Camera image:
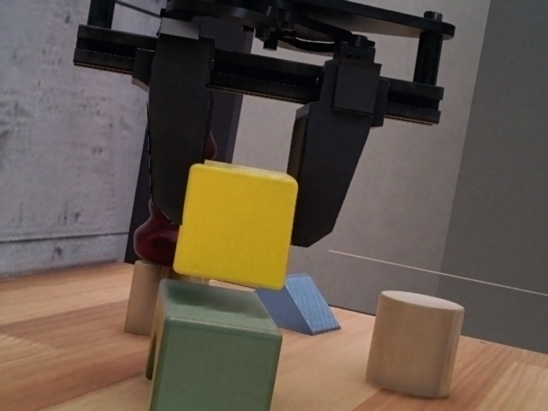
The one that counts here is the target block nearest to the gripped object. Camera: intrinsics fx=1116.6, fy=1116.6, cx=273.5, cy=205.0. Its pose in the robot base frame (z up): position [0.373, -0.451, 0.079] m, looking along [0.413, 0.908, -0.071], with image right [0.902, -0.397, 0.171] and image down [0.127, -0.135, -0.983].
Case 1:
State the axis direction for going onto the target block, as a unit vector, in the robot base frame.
[0.00, 0.00, -1.00]

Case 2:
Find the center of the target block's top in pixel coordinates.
(216, 302)

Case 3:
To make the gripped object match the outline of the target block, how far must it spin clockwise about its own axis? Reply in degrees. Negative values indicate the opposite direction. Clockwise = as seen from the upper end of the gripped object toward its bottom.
-7

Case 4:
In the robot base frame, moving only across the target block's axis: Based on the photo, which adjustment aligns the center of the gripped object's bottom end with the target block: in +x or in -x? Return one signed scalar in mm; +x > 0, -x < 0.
-2

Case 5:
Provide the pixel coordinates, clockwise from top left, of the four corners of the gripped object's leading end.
(180, 258), (282, 275), (283, 291), (171, 272)

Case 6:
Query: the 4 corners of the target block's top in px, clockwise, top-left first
(160, 276), (258, 291), (284, 333), (165, 315)

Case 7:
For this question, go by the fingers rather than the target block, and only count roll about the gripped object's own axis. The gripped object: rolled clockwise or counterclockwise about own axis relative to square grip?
clockwise

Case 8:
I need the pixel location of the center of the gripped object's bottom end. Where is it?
(229, 274)

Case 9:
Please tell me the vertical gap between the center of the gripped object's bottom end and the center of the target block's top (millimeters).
8

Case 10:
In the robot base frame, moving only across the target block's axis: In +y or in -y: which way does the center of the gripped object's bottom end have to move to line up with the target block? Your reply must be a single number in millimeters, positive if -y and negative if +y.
-1

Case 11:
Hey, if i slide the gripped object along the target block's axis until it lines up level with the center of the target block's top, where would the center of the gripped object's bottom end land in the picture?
(224, 303)

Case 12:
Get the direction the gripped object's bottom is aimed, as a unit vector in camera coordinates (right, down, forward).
[-0.17, 0.98, 0.08]

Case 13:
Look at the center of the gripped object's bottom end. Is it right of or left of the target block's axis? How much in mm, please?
2 mm right

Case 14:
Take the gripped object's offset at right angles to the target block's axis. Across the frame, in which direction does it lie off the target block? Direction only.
right

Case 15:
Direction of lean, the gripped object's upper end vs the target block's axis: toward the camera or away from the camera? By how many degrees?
1° toward
